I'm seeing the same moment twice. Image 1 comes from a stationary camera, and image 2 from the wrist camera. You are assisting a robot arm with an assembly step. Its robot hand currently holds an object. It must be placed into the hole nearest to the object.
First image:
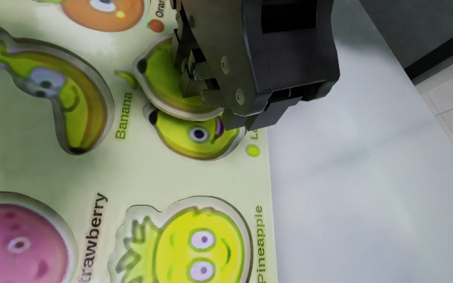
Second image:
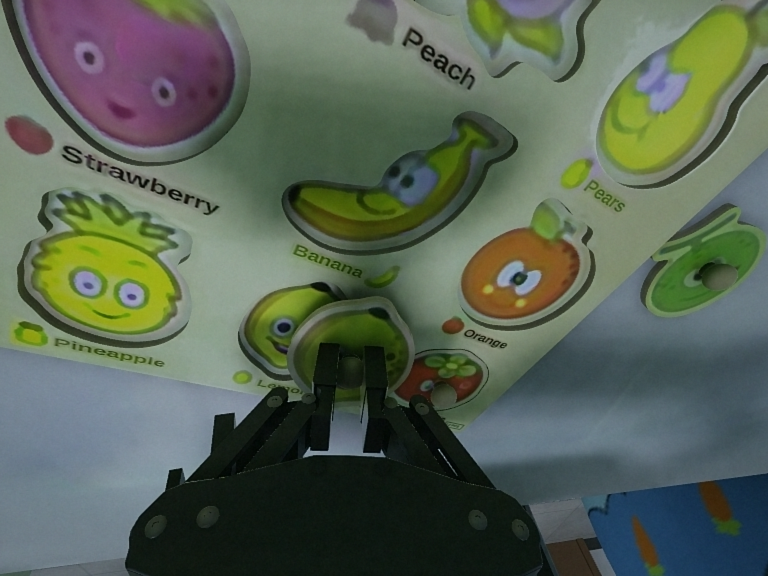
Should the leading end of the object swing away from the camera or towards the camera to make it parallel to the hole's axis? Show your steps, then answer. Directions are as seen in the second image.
If it were straight, the object would be seen about 48° from end-on
It's seen about 41° from end-on
Its back end leans 48 - 41 = 7° towards the camera, so its leading end points away from the camera
So: towards

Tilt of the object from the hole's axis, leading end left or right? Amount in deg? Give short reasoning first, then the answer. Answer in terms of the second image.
Leading end at [351, 353]
10 mm back along its center line: [350, 371]
If it were straight, that would be at [353, 373]
The difference has a component of 2.8 px left
At about 2.67 px/mm, that's 2.8 / 2.67 = 1.0 mm
Its back end leans asin(1.0 / 10) = 6° that way, so its leading end points right
So: 6° right

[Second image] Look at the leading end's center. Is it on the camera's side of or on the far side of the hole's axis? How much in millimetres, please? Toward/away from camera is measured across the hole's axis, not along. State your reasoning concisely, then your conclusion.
The second image: leading end at [351, 353], hole at [303, 336]
The first image: leading end at [190, 77], hole at [199, 117]
Let g be the gap along the axis, d the offset away from the second image's camera, and s the offset to the right in the second image
s ≈ 19.0 mm
In the second image it looks 6.8 mm out along the axis: 0.7 g + 0.71 d - 0.06 s = 6.8
In the first image it looks -14.3 mm across the axis (right is positive): 0.65 d - 0.76 s = -14.3
Solving: g = 11.1 mm, d = 0.2 mm
So: 0.2 mm to the far side

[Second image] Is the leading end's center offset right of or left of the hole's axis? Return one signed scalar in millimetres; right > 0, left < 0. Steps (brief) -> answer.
Leading end at [351, 353], hole at [303, 336]
Gap along the axis ≈ 11.2 mm
Pushed straight in, it lands at [349, 334]
Its miss has a component of 46.0 px right
Scale that way ≈ 2.43 px/mm
Offset = 46.0 / 2.43 = 18.9 mm
So: 18.9
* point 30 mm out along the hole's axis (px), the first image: [216, 88]
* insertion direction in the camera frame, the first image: [-0.35, 0.37, 0.86]
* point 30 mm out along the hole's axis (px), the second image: [301, 397]
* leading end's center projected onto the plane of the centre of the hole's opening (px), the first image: [186, 89]

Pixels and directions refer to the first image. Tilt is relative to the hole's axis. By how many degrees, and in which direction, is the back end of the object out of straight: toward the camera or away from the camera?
9°, toward the camera

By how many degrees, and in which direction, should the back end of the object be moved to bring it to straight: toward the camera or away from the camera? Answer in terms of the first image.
9°, away from the camera
